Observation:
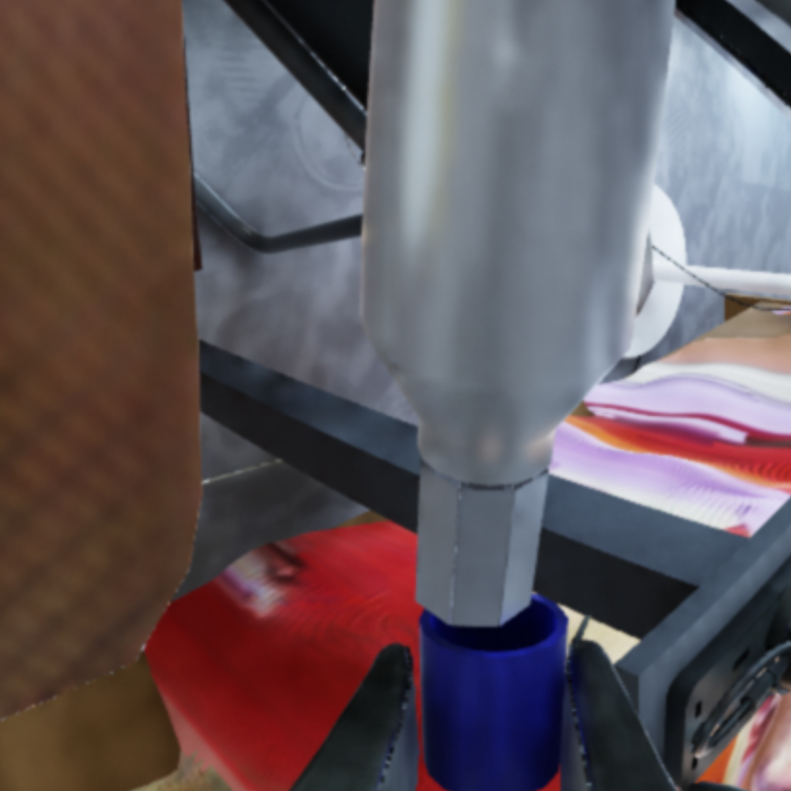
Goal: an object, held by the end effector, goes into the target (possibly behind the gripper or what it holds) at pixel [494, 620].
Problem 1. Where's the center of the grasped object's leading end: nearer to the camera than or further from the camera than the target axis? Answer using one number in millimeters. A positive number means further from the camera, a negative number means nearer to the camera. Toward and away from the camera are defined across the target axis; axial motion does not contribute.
-3
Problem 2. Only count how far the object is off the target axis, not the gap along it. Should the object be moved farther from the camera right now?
Yes
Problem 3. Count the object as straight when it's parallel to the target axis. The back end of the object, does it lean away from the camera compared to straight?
No
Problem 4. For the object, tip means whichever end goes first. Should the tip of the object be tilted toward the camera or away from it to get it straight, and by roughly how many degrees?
Toward the camera, 15°
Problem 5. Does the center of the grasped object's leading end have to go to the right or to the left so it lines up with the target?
Right
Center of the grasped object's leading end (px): (472, 588)
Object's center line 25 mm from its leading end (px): (488, 396)
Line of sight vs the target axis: 61°
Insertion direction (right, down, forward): [-0.02, 1.00, 0.06]
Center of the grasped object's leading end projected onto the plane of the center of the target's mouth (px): (472, 631)
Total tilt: 15°
